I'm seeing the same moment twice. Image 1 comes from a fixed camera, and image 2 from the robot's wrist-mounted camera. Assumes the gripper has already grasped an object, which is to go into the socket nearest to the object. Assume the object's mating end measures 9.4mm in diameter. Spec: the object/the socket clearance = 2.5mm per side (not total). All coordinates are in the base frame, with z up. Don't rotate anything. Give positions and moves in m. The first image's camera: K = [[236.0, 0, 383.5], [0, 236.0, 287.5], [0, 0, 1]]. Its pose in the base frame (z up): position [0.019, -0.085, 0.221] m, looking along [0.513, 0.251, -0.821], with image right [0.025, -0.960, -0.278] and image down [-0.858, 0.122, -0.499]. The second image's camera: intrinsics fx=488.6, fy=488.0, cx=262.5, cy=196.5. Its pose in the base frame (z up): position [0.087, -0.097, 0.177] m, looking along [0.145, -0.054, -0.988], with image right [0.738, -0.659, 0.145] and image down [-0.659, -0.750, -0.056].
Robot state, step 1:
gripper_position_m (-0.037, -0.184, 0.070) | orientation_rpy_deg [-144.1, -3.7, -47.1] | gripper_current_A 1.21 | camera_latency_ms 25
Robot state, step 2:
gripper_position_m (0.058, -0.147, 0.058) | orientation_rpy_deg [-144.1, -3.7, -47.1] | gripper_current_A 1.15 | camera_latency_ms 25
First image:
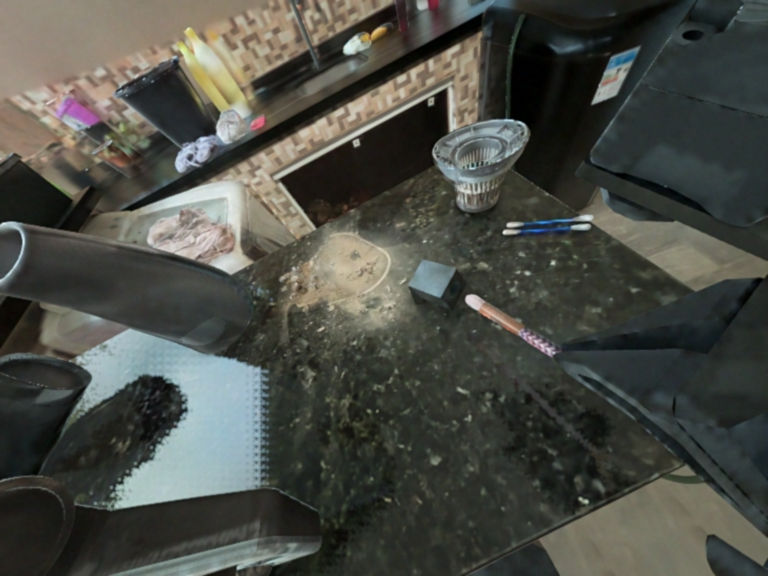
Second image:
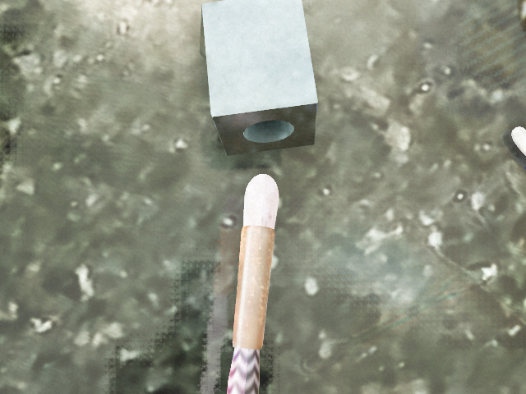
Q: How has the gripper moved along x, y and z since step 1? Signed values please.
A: (0.095, 0.037, -0.012)
